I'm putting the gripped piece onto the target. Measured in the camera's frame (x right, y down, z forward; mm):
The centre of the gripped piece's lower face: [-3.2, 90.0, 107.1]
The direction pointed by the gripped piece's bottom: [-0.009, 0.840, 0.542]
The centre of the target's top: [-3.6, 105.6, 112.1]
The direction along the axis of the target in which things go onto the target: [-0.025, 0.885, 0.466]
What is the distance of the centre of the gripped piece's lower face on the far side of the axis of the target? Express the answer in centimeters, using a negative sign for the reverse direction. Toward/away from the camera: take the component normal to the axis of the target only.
0.29
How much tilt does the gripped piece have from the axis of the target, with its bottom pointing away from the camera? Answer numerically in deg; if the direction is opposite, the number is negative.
5
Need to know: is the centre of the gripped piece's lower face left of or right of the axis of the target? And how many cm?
0.00 cm
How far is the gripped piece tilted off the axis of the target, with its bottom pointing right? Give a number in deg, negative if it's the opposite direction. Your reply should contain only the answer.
1
